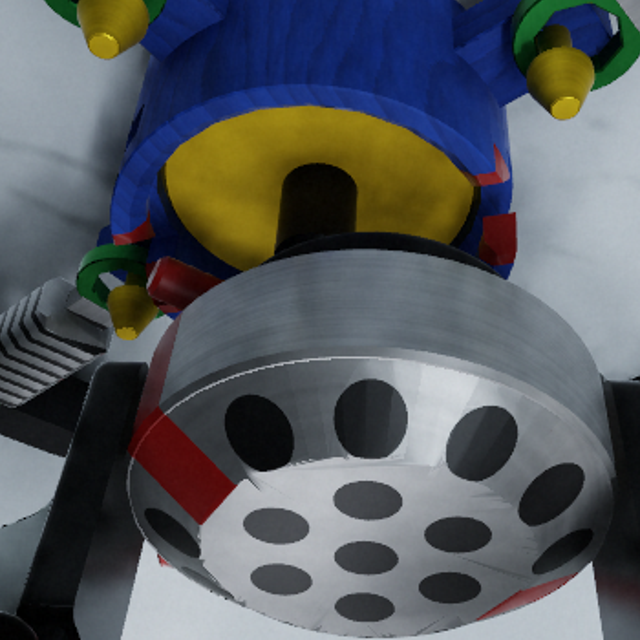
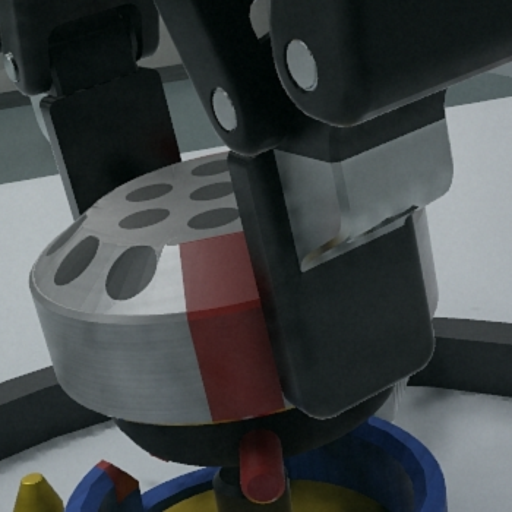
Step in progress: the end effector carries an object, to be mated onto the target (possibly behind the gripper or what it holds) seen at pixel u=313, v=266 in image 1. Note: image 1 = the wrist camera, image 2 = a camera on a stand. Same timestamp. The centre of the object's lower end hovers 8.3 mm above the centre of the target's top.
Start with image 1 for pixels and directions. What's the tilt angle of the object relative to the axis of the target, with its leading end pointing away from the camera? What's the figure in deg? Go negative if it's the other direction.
6
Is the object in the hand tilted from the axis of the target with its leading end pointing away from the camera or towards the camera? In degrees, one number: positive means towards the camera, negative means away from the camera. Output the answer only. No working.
-6
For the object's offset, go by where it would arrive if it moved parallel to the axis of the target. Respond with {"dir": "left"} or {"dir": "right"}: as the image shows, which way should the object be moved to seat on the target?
{"dir": "left"}
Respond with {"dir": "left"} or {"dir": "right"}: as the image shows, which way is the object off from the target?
{"dir": "right"}
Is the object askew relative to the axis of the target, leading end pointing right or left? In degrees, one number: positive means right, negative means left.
1
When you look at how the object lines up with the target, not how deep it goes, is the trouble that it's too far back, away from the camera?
Yes
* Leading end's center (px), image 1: (376, 349)
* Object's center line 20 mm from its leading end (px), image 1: (371, 459)
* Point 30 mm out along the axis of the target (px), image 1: (298, 441)
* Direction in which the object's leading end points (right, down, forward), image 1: [0.05, -0.71, 0.71]
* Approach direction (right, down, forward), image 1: [0.03, -0.78, 0.63]
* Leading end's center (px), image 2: (258, 385)
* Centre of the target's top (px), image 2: (249, 470)
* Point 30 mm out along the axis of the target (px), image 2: (224, 293)
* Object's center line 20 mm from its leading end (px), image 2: (234, 278)
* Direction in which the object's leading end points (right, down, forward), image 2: [0.21, 0.92, 0.33]
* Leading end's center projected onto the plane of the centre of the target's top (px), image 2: (264, 429)
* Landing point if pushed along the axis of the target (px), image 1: (377, 307)
